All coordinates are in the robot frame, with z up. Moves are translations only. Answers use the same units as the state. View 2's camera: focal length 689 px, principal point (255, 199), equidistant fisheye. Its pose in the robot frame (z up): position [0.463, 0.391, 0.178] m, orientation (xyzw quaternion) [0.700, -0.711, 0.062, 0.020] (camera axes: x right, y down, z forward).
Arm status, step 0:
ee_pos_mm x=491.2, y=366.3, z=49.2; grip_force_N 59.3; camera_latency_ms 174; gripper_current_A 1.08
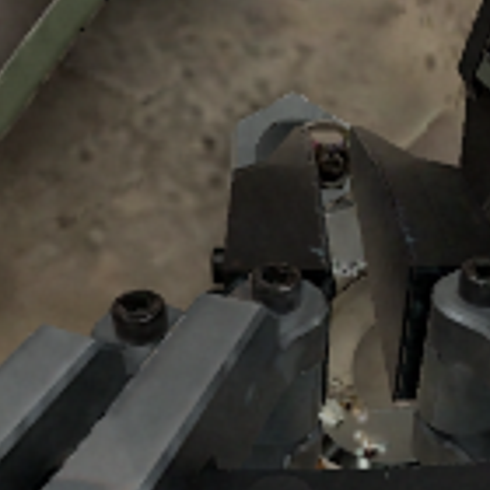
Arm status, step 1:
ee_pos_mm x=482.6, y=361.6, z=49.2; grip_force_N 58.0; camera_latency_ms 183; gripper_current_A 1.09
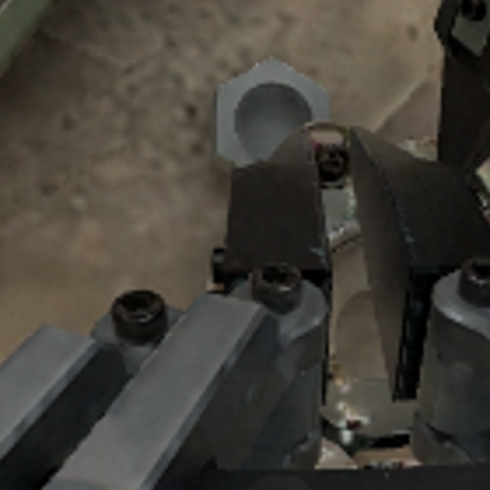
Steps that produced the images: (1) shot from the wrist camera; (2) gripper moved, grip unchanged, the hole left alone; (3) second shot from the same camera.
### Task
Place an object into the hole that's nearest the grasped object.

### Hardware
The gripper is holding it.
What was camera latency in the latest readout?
183 ms
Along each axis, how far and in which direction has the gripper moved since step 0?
x=-8.6, y=-4.7, z=0.0
